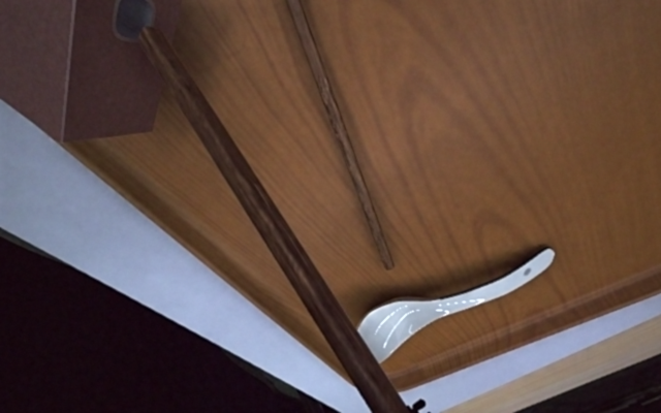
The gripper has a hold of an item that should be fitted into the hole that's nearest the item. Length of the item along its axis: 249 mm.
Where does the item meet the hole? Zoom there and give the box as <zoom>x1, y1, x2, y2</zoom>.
<zoom>60, 0, 250, 190</zoom>
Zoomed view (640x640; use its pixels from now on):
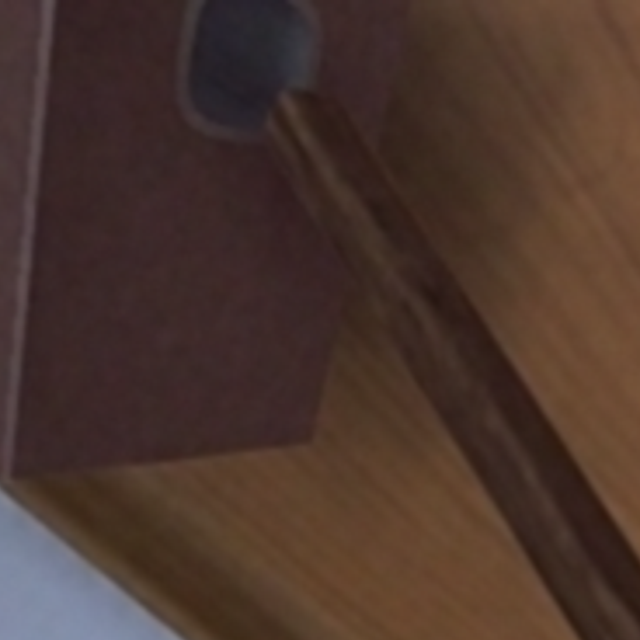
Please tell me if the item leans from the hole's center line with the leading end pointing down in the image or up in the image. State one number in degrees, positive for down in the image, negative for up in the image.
-20
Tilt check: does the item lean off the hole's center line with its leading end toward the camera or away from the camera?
Away
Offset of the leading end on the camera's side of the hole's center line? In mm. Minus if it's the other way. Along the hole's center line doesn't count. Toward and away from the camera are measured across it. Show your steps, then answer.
Leading end at (302, 118), hole at (252, 63)
Gap along the axis ≈ 11.0 mm
Pushed straight in, it lands at (204, 56)
Its miss has a component of 46.6 px toward the camera
Scale that way ≈ 11.24 px/mm
Offset = 46.6 / 11.24 = 4.1 mm
=> 4.1
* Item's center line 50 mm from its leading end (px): (610, 600)
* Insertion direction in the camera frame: [-0.82, -0.55, 0.16]
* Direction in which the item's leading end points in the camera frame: [-0.56, -0.80, 0.22]
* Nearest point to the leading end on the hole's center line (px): (347, 123)
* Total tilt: 21°
